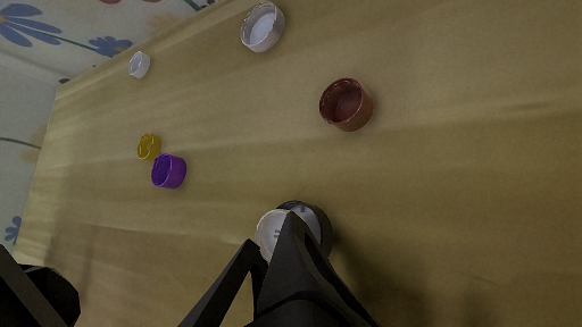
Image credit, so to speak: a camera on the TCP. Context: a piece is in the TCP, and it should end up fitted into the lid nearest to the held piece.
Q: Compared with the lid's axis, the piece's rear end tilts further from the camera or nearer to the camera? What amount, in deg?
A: nearer, 9.3°
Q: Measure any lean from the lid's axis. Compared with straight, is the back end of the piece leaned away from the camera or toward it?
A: Toward the camera
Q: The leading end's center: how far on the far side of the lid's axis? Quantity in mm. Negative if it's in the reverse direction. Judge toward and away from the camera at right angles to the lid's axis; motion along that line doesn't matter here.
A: 0.0
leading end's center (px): (286, 236)
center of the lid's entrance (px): (291, 236)
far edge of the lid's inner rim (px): (265, 234)
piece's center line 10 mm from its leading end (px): (278, 236)
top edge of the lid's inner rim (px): (293, 201)
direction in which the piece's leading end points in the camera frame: [0.45, 0.19, 0.87]
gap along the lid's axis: 4.9 mm
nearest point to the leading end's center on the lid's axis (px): (286, 235)
